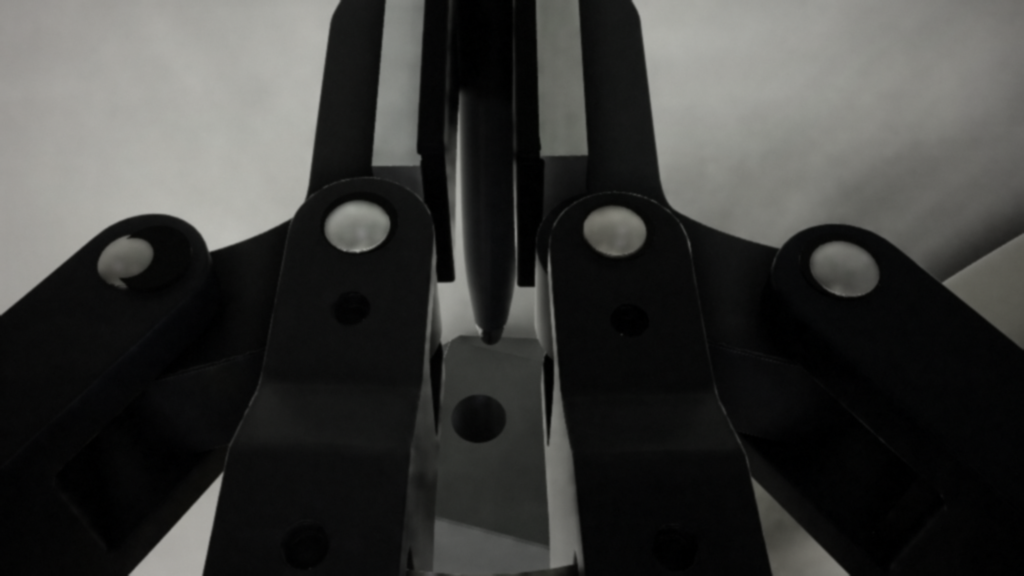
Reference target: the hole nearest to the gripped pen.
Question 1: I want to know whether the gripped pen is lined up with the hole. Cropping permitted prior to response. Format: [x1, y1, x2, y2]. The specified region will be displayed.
[290, 230, 620, 560]
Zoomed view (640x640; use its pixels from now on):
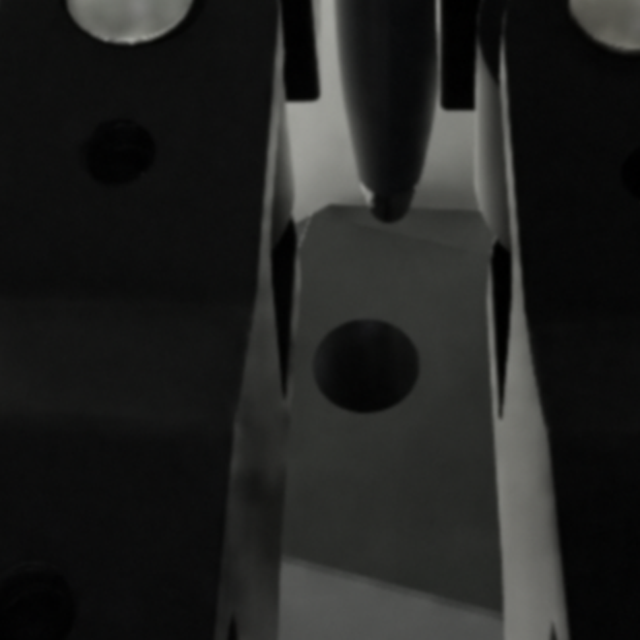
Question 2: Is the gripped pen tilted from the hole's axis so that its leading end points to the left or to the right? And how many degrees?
1 degree left
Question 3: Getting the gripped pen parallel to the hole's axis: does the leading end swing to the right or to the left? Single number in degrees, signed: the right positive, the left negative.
+1
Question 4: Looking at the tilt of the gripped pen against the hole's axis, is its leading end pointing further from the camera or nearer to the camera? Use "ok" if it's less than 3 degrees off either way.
ok
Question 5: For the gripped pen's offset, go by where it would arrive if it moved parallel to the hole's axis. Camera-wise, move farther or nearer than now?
Nearer
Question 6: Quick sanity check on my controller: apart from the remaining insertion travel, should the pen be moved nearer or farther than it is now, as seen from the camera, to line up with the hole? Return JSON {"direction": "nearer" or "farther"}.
{"direction": "nearer"}
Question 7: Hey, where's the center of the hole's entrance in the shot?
[366, 365]
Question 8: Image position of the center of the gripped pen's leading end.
[389, 209]
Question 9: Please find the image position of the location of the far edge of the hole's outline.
[365, 319]
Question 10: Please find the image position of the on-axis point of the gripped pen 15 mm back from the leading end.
[390, 113]
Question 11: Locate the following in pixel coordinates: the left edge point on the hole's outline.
[312, 366]
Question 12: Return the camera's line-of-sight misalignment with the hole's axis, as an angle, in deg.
29
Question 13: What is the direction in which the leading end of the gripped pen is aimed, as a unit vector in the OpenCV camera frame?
[-0.02, 0.58, 0.82]
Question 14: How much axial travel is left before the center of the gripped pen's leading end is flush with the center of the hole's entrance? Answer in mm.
21.0 mm
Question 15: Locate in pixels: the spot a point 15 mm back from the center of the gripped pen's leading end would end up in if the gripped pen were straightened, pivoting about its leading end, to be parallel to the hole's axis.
[388, 110]
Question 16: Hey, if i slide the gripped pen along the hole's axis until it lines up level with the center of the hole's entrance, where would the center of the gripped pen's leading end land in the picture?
[390, 327]
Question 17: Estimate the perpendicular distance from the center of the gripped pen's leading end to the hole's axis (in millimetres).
4.8
